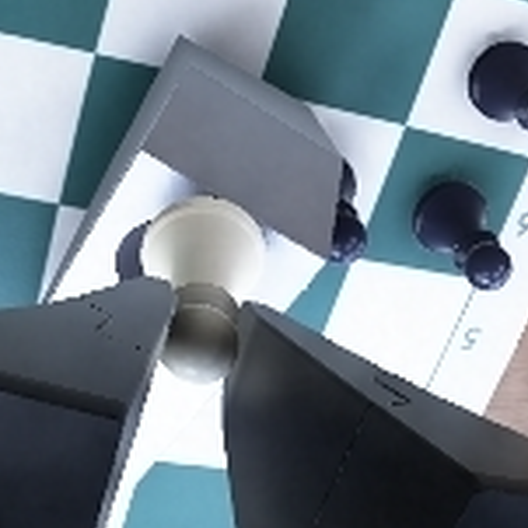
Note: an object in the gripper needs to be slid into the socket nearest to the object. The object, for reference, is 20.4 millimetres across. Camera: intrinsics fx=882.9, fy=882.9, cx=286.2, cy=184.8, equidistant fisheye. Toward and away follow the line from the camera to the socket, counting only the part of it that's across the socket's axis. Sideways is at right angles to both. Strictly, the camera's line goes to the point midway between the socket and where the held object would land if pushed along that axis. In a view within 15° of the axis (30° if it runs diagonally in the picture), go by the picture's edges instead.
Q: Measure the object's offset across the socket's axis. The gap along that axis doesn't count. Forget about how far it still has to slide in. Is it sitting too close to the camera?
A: Yes
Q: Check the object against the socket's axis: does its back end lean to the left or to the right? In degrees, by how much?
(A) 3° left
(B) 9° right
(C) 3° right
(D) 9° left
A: B
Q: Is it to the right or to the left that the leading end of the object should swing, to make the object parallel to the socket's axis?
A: Right
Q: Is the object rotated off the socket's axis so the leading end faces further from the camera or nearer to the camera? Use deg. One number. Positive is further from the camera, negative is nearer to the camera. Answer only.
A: 6
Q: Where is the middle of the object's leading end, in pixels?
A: (203, 247)
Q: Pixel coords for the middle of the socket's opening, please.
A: (176, 272)
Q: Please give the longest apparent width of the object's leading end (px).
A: 122 px
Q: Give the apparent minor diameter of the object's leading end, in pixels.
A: 103 px
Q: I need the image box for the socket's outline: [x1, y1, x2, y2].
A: [115, 218, 239, 322]
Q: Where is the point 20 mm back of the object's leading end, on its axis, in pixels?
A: (199, 317)
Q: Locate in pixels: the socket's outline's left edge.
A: (116, 249)
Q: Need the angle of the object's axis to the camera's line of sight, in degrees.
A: 31°
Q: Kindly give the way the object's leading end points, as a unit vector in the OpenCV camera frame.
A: [-0.05, -0.46, 0.89]
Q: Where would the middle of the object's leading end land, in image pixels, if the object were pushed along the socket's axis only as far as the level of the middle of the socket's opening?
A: (207, 237)
